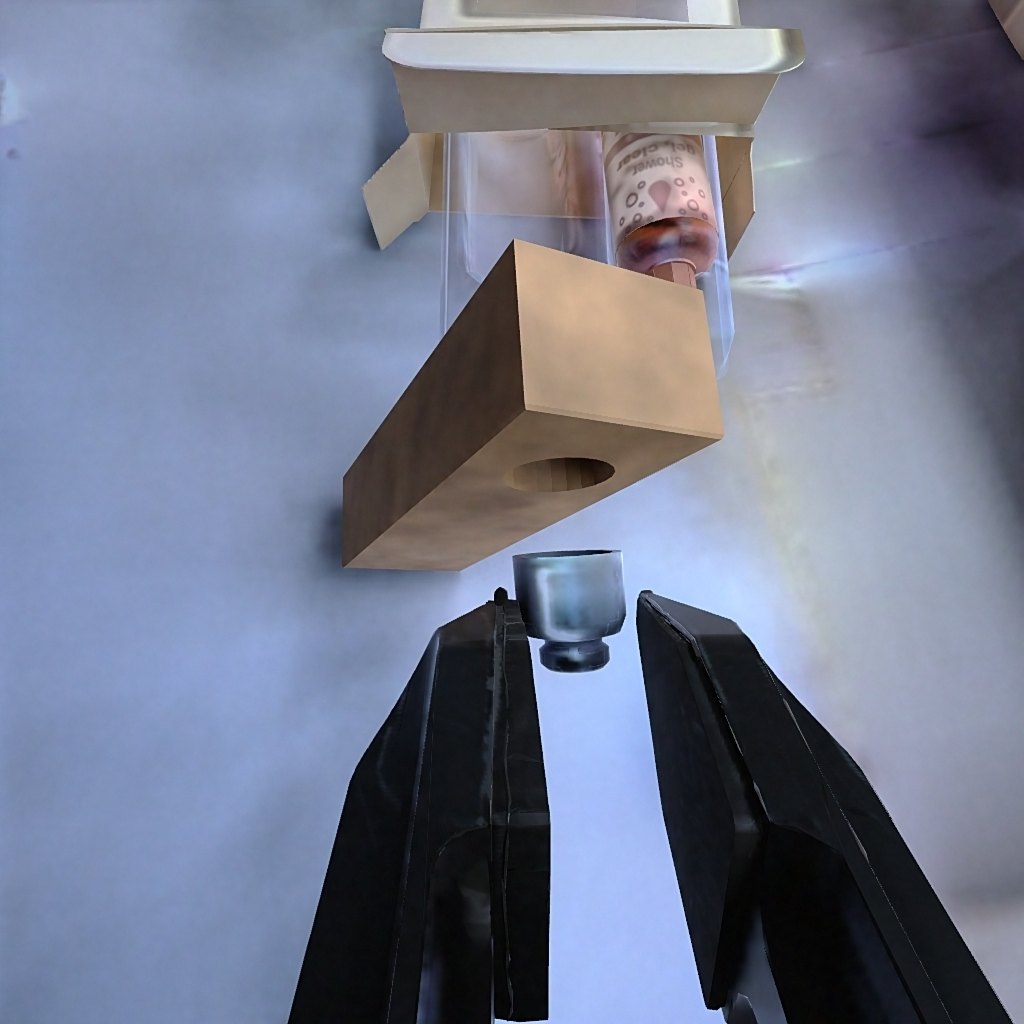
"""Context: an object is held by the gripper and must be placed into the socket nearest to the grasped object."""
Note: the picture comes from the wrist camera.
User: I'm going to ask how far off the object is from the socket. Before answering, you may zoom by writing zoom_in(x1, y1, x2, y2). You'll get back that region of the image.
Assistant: zoom_in(380, 380, 730, 730)
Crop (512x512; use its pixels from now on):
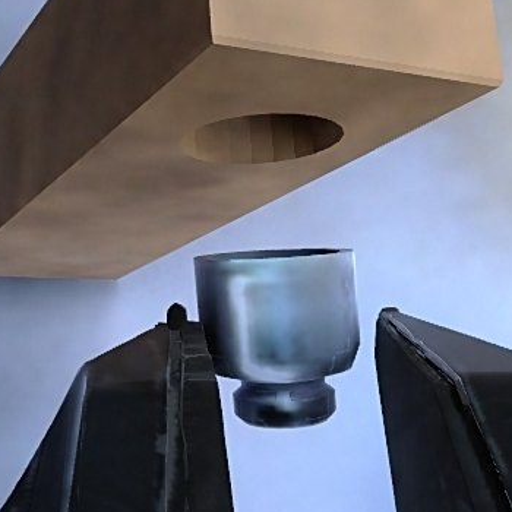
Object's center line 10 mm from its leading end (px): (279, 343)
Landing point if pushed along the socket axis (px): (264, 146)
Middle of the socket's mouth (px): (261, 140)
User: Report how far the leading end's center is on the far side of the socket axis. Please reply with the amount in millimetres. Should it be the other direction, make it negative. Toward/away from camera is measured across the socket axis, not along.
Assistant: +2.3
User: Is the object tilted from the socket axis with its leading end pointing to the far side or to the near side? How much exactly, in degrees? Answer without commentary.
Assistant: 15 degrees to the near side
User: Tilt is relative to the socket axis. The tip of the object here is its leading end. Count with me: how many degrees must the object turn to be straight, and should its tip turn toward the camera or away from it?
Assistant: 15 degrees, away from the camera.
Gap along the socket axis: 12.1 mm
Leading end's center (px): (273, 252)
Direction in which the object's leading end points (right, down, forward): [-0.07, -1.00, 0.01]
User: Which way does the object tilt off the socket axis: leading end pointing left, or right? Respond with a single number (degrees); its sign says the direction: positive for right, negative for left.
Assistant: 0
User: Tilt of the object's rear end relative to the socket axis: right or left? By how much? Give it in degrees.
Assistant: 0 degrees
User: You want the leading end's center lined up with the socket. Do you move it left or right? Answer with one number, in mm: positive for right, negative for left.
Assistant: -0.3
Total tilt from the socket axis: 15 degrees
